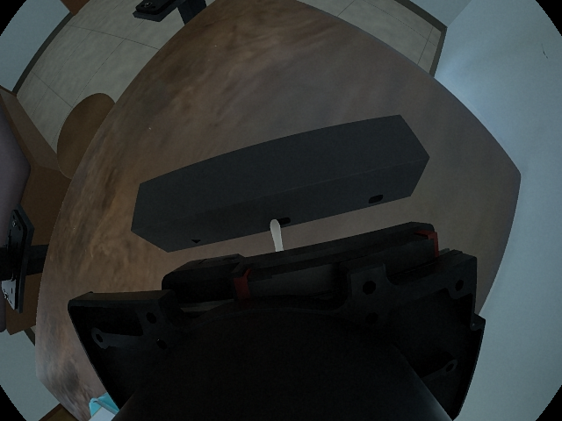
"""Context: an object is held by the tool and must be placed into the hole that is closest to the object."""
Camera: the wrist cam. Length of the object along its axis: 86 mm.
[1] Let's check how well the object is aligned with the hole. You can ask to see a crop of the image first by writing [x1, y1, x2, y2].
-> [210, 180, 310, 280]
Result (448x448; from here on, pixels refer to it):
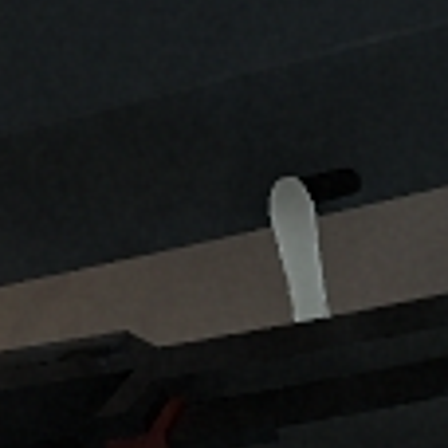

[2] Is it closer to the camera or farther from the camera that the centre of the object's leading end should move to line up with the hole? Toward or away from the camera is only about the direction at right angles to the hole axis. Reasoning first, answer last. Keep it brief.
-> Leading end at [286, 180], hole at [326, 187]
Gap along the axis ≈ 3.3 mm
Pushed straight in, it lands at [283, 161]
Its miss has a component of 32.6 px closer to the camera
Scale that way ≈ 3.06 px/mm
Offset = 32.6 / 3.06 = 10.7 mm
Answer: farther
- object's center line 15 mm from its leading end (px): [304, 277]
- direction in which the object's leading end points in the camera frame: [-0.18, -0.89, 0.41]
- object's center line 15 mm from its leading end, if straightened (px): [301, 275]
